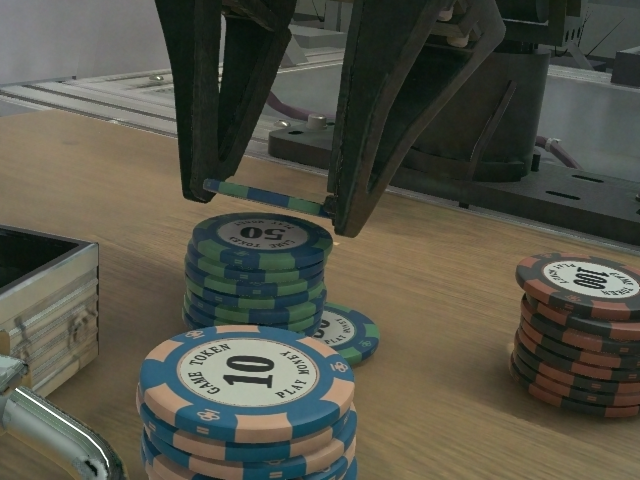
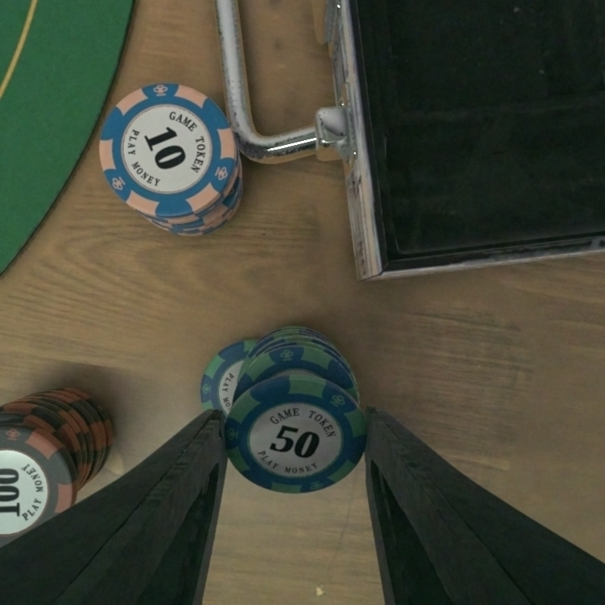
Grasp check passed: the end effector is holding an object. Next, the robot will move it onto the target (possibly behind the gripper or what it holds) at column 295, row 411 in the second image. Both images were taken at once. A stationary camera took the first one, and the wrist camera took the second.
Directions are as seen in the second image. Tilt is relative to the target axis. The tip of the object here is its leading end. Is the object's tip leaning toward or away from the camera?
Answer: It's leaning toward the camera.
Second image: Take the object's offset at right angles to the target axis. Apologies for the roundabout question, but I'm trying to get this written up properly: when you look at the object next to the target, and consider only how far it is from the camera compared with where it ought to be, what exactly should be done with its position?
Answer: Move it closer to the camera
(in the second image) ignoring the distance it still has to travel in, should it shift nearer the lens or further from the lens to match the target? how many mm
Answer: nearer the lens, 3.8 mm
